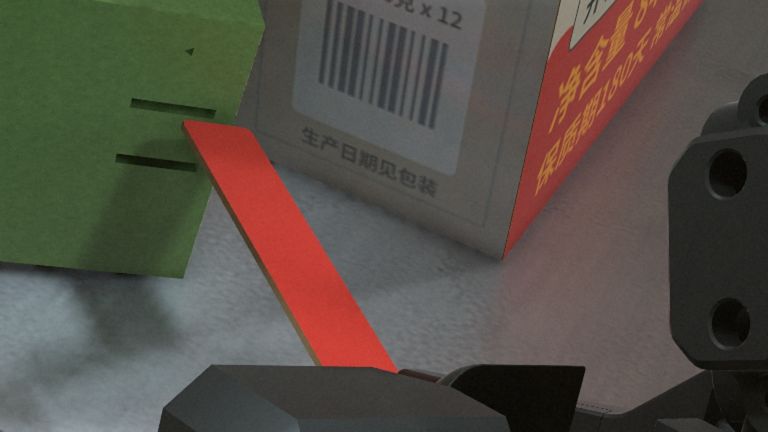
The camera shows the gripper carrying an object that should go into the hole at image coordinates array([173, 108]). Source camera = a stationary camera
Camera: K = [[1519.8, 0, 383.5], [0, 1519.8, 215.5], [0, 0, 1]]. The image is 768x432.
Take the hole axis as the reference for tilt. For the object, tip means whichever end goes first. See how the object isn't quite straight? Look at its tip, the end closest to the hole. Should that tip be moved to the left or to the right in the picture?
Right

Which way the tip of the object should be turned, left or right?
It should be turned to the right.

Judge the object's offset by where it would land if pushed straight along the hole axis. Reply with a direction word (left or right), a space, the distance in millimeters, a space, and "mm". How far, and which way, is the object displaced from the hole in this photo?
right 8.4 mm

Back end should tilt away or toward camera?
toward

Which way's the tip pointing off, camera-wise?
Toward the camera.

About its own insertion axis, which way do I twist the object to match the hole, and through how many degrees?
Counterclockwise, through 10.9 degrees.

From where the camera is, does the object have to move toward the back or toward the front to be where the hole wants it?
front
